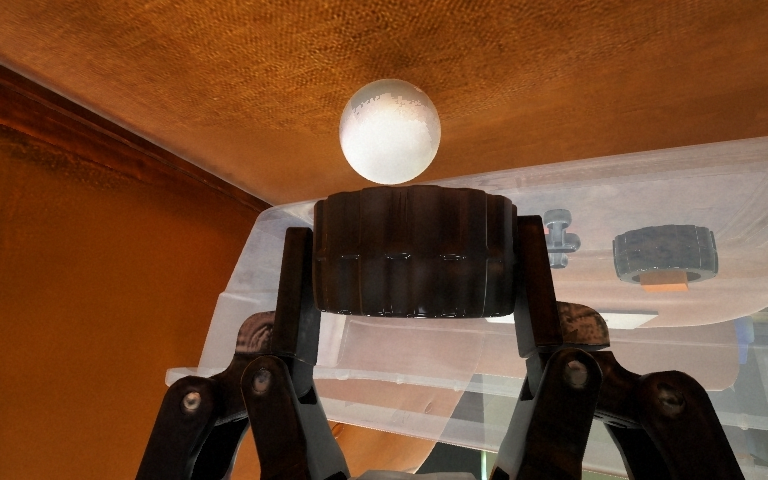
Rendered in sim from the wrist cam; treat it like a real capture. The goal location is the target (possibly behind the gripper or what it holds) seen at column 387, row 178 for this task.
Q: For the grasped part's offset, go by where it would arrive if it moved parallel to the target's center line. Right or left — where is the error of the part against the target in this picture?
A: Right
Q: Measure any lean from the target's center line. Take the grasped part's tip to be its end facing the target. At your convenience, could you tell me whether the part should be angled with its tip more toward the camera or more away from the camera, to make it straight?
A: Away
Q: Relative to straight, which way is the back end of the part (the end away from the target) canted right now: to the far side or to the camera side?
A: Far side
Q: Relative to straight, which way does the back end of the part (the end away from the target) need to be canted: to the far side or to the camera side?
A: Camera side
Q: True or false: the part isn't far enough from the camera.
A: True
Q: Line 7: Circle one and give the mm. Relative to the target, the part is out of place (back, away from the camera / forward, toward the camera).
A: Forward, toward the camera, 9.1 mm
